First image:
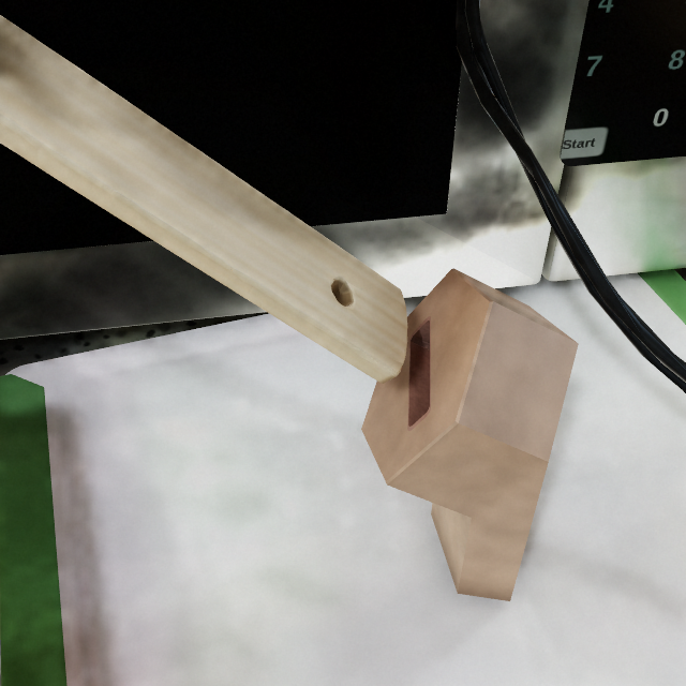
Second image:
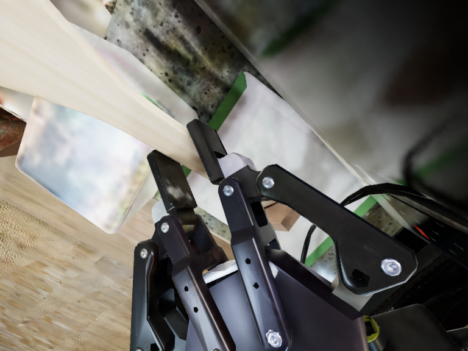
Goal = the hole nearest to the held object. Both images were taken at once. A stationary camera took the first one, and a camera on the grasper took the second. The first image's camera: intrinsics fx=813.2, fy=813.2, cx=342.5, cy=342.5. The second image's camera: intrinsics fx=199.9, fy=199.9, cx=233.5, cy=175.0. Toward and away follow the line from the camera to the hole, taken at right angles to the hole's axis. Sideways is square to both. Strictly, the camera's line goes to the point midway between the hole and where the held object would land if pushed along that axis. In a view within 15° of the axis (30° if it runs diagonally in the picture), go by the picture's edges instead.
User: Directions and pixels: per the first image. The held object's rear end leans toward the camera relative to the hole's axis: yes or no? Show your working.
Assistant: If it were straight, the held object would be seen about 68° from end-on
It's seen about 57° from end-on
Its rear end leans 68 - 57 = 11° toward the camera, so its leading end points away from the camera
Final answer: Yes
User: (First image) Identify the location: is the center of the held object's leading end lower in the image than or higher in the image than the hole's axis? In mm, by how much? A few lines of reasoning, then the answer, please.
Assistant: Leading end at [401, 341], hole at [419, 371]
Gap along the axis ≈ 9.4 mm
Pushed straight in, it lands at [432, 355]
Its miss has a component of 19.7 px up in the image
Scale that way ≈ 3.94 px/mm
Offset = 19.7 / 3.94 = 5.0 mm
Final answer: Higher, 5.0 mm
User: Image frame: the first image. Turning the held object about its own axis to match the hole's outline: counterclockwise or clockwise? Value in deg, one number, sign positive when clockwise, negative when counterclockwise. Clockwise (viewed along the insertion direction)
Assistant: -5
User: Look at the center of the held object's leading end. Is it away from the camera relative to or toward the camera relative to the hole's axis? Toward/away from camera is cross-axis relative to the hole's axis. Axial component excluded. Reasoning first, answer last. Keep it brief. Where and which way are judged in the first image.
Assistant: The first image: leading end at [401, 341], hole at [419, 371]
The second image: leading end at [271, 202], hole at [271, 202]
Let g be the gap along the axis, d the offset away from the first image's camera, and s the offset downward in the first image
s ≈ -5.0 mm
In the first image it looks 7.2 mm out along the axis: 0.91 g + 0.41 d + 0.01 s = 7.2
In the second image it looks -0.7 mm across the axis (right is positive): 0.89 d - 0.46 s = -0.7
Solving: g = 9.5 mm, d = -3.4 mm
Final answer: Toward
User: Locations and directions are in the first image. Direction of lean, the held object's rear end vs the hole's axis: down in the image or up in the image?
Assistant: Up
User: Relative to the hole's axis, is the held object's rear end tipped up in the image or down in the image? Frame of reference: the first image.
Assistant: Up
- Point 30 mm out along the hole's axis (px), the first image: [316, 325]
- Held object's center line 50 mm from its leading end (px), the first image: [240, 235]
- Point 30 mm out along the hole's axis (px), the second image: [261, 189]
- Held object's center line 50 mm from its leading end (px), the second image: [252, 189]
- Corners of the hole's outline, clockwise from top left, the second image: [259, 204], [282, 193], [284, 199], [261, 210]
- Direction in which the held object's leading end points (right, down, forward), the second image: [0.51, 0.34, 0.79]
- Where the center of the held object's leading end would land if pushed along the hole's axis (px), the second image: [274, 205]
